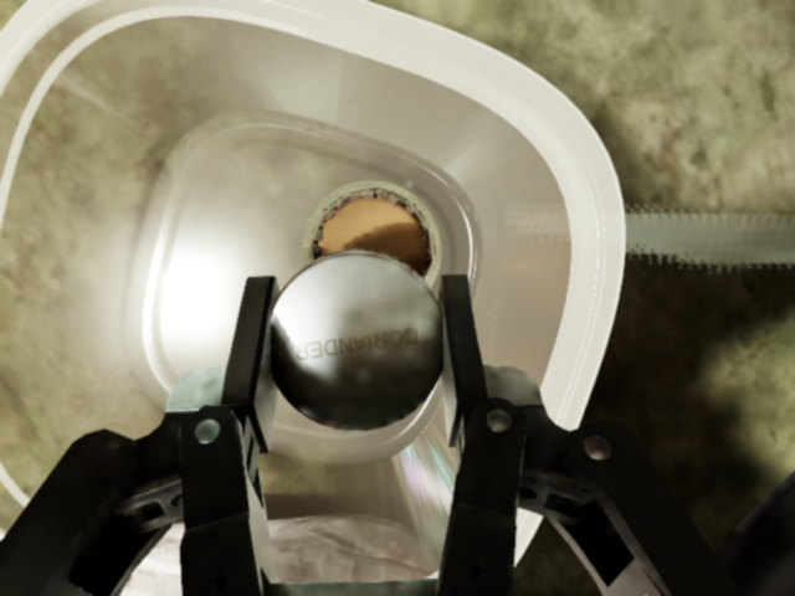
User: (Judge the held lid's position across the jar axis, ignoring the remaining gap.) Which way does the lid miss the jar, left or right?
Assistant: left
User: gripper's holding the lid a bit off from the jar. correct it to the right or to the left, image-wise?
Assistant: to the right
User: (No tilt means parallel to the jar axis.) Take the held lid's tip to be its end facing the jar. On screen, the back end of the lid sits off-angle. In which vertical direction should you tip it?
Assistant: Down
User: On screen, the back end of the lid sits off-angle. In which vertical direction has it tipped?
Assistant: Up
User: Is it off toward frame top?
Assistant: No
